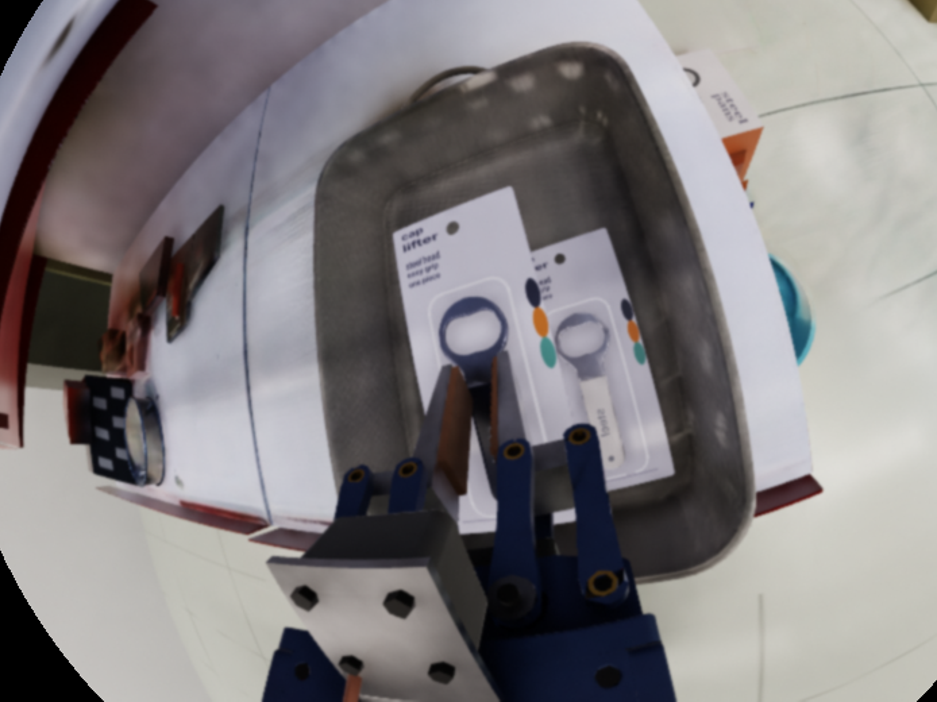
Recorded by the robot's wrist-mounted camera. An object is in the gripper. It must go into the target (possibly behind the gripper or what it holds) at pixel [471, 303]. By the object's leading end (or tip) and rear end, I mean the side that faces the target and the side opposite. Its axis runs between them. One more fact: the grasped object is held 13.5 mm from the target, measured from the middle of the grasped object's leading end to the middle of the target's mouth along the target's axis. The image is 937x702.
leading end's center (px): (482, 363)
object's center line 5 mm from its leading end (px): (478, 363)
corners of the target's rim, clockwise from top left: (320, 159), (603, 34), (750, 556), (358, 569)
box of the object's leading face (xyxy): [393, 185, 596, 533]
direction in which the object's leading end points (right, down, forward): [0.29, 0.13, 0.95]
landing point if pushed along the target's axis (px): (493, 364)

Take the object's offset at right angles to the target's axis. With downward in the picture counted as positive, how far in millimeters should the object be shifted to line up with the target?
-27.2 mm

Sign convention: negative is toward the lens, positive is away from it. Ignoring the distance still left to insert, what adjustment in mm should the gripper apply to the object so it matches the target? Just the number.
19.7

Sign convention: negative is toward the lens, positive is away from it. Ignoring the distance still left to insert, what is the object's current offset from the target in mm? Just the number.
-19.7

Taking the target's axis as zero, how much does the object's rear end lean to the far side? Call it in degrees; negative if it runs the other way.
-3
